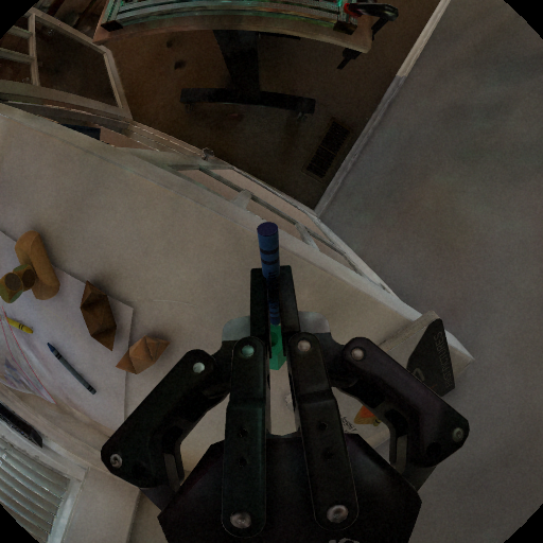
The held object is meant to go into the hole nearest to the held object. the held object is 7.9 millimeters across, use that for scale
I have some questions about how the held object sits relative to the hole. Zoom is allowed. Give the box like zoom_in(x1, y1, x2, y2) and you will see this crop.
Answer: zoom_in(220, 260, 330, 370)
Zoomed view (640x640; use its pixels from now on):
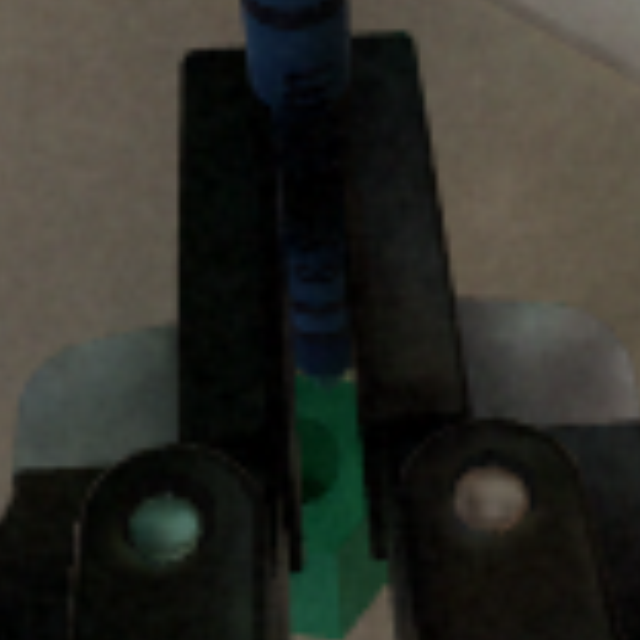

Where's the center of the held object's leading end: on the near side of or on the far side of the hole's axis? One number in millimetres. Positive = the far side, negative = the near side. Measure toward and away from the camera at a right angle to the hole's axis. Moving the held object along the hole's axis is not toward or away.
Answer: 8.4

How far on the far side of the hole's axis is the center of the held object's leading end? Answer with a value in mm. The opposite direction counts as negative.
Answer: 8.4

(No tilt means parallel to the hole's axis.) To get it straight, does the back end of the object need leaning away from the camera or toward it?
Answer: Toward the camera

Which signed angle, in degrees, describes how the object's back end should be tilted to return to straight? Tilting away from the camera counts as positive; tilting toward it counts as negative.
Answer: -2°
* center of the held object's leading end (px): [327, 381]
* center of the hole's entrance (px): [293, 460]
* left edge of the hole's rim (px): [244, 465]
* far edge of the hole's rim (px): [288, 415]
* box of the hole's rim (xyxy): [244, 415, 341, 506]
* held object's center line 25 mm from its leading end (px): [318, 277]
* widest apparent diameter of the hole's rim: 98 px
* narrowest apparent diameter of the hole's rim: 90 px
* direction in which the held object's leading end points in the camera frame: [0.05, 0.60, 0.80]
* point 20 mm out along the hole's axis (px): [283, 393]
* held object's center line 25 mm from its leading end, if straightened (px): [320, 283]
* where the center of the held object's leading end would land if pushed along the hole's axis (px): [328, 387]
